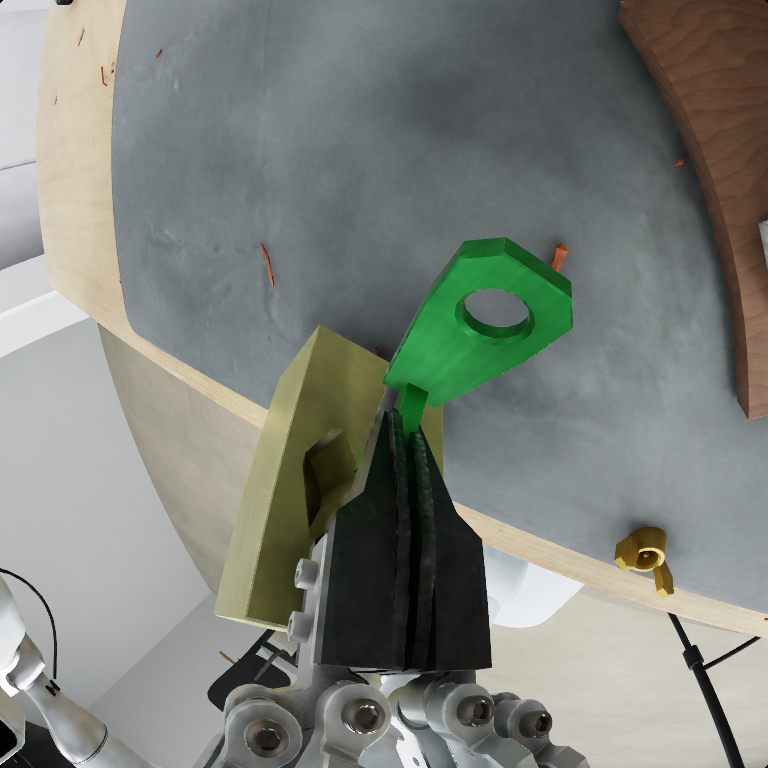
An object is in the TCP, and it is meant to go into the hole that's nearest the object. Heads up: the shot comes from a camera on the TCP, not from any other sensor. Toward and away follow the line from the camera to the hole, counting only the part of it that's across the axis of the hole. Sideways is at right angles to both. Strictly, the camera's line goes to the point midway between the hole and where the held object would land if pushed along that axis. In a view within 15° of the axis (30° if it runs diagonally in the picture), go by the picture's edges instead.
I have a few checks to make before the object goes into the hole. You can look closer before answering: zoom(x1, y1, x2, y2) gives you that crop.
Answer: zoom(260, 250, 690, 680)
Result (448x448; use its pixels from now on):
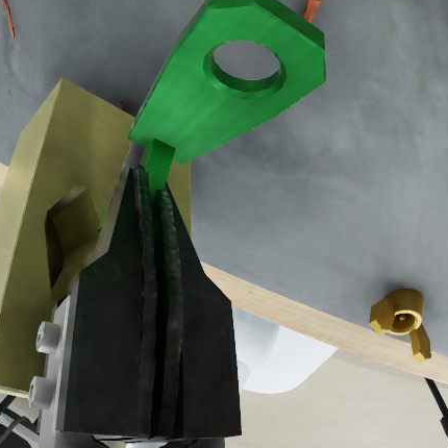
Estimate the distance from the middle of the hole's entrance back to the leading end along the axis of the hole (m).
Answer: 0.011
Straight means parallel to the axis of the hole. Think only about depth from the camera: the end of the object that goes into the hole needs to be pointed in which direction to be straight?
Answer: Toward the camera
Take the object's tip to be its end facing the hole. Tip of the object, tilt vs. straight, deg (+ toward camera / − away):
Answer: -19°
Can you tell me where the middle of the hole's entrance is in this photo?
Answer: (73, 240)
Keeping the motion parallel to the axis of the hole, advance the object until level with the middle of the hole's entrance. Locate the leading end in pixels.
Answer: (107, 194)
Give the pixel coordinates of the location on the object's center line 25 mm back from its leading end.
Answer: (161, 149)
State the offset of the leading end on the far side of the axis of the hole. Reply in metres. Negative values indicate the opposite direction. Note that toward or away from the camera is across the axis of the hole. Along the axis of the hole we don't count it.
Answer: 0.021
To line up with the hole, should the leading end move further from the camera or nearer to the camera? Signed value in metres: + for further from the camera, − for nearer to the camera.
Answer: -0.021
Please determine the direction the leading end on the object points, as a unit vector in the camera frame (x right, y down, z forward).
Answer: [-0.34, 0.38, 0.86]
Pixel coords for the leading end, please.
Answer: (126, 179)
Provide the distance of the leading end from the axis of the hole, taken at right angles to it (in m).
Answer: 0.021
